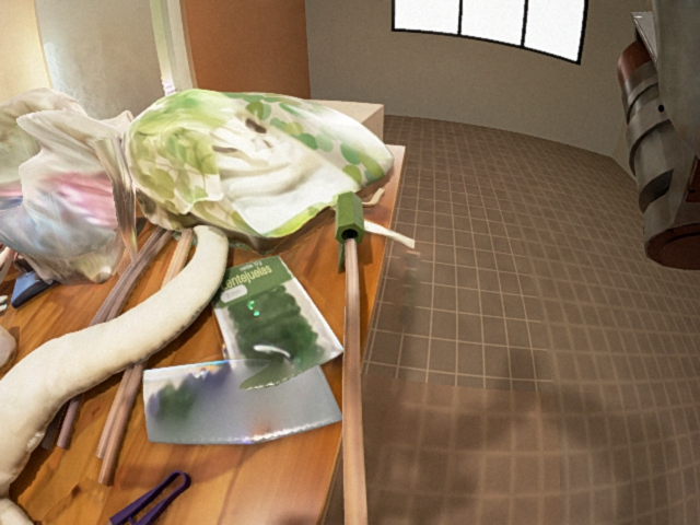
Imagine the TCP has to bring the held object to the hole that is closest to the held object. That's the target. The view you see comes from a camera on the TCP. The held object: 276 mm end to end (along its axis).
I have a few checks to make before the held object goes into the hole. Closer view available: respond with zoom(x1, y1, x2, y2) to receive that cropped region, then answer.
zoom(280, 180, 390, 290)
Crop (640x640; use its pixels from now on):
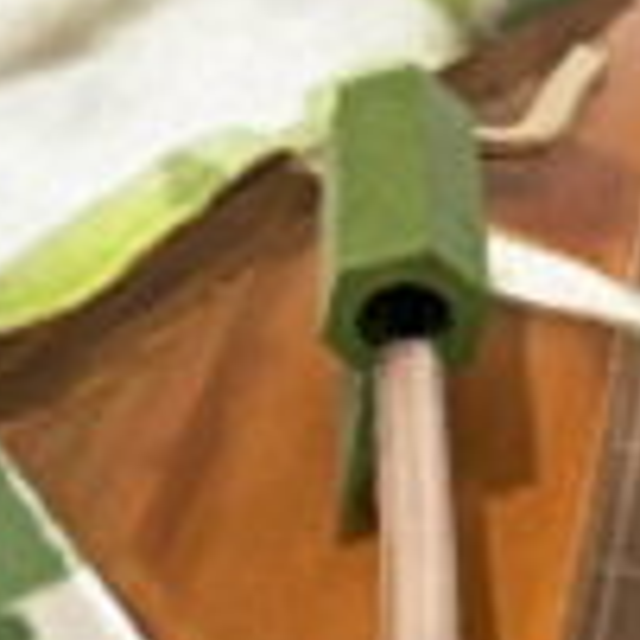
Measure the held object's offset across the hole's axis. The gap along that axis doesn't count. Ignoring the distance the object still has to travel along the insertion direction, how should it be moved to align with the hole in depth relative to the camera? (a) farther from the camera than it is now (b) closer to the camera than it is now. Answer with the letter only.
b
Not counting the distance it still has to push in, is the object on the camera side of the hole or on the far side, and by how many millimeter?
On the far side, 2.9 mm.
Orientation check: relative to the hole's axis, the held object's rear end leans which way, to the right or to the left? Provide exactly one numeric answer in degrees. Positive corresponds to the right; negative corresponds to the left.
0
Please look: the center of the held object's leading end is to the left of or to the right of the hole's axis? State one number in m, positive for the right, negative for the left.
+0.0001
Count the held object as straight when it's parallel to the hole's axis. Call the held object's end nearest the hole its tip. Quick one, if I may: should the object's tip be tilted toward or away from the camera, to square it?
Toward
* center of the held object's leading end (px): (408, 364)
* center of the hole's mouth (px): (405, 321)
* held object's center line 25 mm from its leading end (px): (411, 469)
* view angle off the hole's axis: 38°
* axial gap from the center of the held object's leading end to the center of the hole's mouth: 0.0061 m
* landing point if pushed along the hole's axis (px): (406, 337)
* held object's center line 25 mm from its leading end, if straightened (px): (413, 485)
